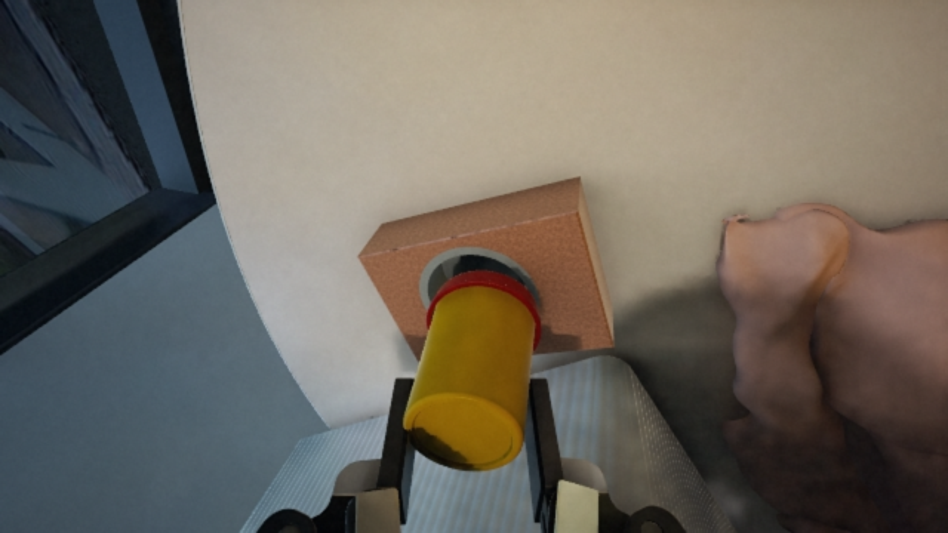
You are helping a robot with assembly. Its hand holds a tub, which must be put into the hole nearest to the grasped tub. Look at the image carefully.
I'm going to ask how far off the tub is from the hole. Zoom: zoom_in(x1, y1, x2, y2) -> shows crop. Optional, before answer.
zoom_in(370, 160, 700, 490)
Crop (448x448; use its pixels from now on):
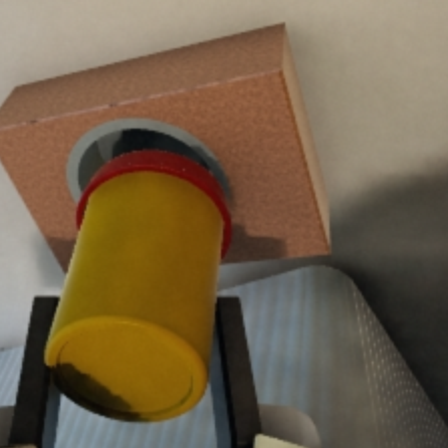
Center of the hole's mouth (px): [145, 187]
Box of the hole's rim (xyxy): [77, 128, 216, 239]
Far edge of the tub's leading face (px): [141, 257]
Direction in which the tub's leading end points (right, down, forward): [0.15, -0.55, 0.82]
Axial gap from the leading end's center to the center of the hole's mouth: 13.2 mm
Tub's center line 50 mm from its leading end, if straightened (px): [115, 352]
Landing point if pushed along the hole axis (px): [164, 179]
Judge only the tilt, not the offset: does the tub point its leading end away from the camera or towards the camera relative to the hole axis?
Away
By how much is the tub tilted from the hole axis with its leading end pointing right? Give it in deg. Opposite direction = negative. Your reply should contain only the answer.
-3
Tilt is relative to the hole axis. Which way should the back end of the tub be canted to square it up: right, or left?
It should be canted left.
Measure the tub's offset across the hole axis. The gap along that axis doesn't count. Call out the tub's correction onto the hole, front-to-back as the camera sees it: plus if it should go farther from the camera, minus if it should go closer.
+5.4 mm
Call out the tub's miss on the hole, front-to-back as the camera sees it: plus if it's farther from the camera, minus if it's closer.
-5.4 mm
